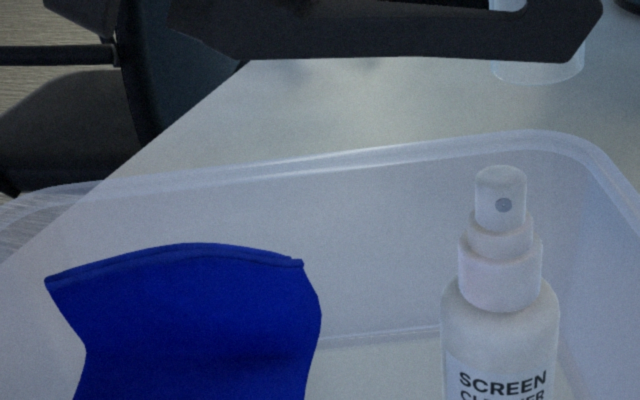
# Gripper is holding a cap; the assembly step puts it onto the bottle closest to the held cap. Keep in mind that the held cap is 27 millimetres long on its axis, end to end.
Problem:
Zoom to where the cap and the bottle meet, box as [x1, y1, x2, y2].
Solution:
[400, 20, 610, 230]
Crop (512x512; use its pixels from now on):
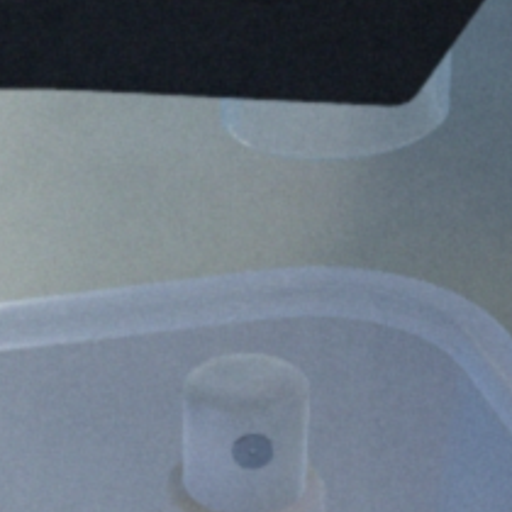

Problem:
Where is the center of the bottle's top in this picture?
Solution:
[246, 380]

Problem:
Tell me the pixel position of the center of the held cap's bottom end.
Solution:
[333, 116]

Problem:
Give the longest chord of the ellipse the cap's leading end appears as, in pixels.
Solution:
226

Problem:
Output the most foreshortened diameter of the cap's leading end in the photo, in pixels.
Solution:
87

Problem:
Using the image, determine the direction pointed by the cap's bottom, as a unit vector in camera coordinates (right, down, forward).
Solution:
[0.17, 0.83, 0.53]

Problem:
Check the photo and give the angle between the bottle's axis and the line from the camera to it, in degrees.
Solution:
59.2

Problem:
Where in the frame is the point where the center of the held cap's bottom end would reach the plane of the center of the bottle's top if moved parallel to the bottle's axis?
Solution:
[320, 379]

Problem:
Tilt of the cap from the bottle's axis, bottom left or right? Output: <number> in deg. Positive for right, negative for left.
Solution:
2.2

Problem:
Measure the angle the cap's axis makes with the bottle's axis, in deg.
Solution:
2.5
